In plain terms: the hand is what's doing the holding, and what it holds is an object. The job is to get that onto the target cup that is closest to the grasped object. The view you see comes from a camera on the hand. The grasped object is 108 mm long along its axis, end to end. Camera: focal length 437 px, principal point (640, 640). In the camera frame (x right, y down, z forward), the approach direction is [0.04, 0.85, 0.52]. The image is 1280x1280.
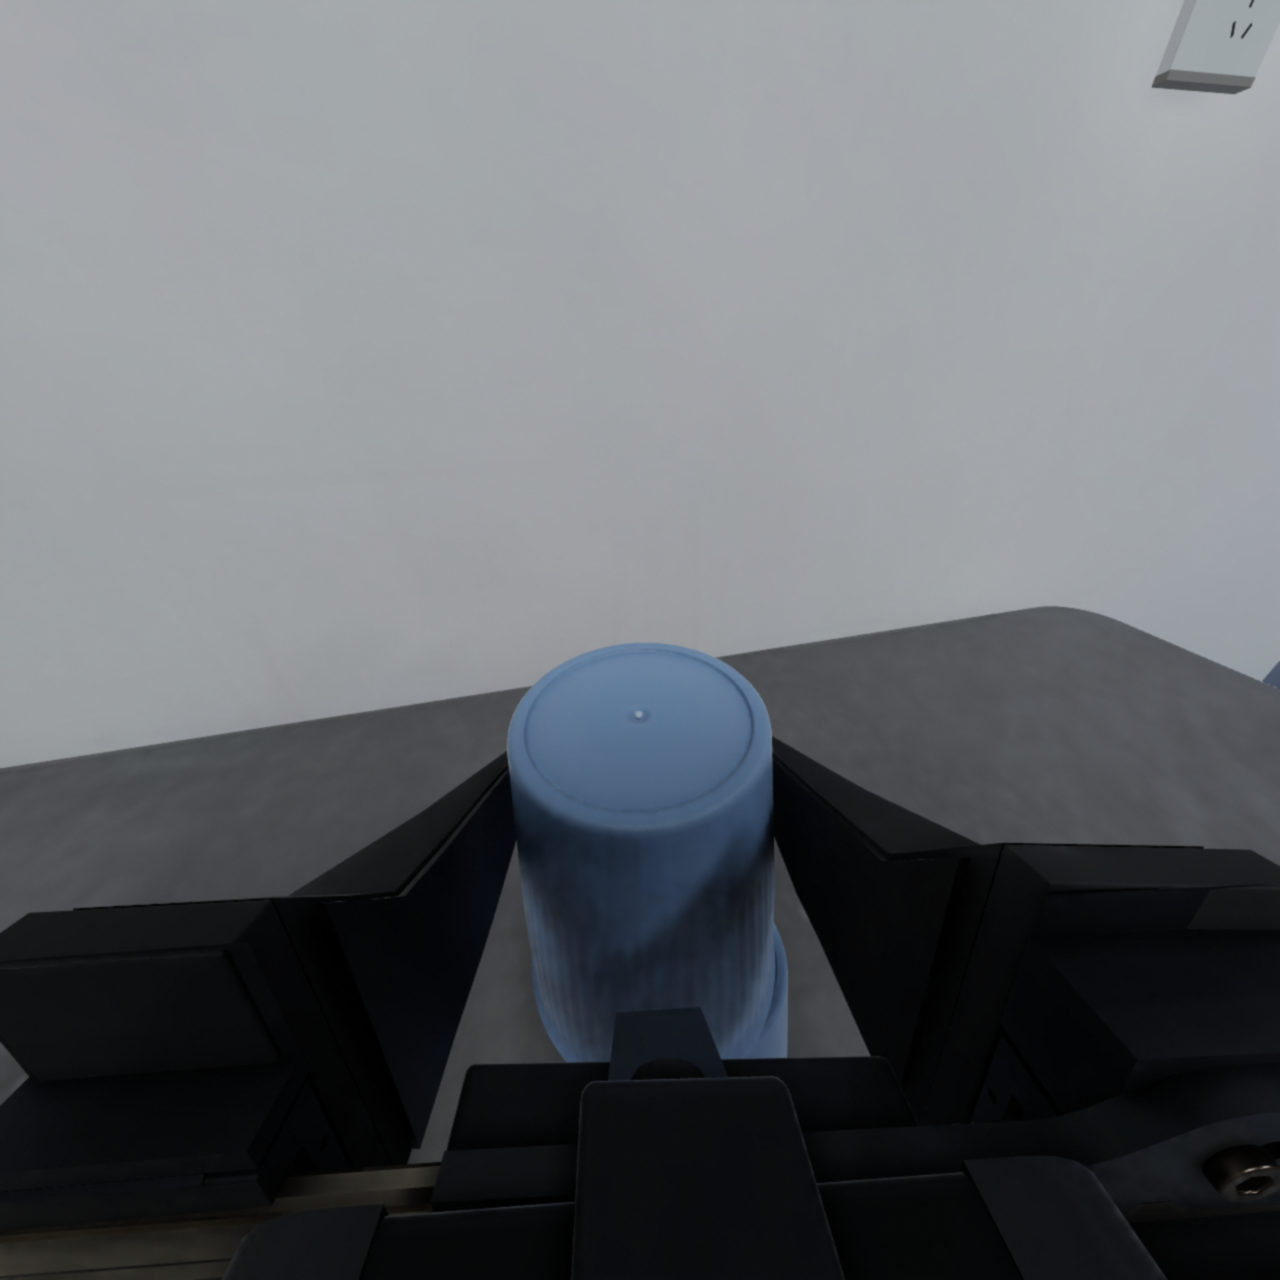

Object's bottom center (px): (652, 935)
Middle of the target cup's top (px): (707, 948)
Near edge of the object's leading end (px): (640, 1105)
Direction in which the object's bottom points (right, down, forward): [0.04, 0.83, 0.56]
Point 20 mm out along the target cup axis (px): (710, 920)
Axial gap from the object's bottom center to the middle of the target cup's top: 12.0 mm
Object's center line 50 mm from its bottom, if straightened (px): (647, 851)
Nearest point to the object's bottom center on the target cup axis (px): (709, 932)
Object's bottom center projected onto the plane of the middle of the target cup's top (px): (652, 951)
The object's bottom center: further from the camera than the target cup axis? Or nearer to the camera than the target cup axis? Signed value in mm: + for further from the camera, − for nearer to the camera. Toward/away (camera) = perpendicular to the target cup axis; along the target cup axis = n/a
-2.6
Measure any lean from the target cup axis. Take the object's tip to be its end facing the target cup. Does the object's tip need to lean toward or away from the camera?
It needs to lean toward the camera.
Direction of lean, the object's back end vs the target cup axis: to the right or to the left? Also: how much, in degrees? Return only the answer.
0.0 degrees
